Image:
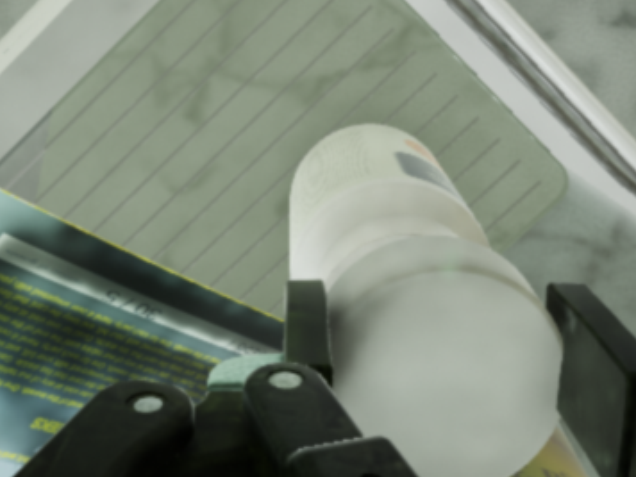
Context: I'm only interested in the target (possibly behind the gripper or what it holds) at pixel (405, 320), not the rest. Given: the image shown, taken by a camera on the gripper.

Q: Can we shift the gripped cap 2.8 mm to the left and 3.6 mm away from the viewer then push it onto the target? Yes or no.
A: Yes. It's already straight, so go ahead.
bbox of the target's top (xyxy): [315, 235, 495, 402]
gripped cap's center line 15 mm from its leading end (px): [441, 385]
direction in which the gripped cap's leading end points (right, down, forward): [-0.03, -0.19, 0.98]
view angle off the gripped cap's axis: 29.1°
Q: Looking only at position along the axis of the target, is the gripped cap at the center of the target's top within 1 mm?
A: no
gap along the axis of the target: 20.7 mm
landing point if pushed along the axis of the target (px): [412, 302]
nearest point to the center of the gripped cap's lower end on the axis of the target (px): [419, 365]
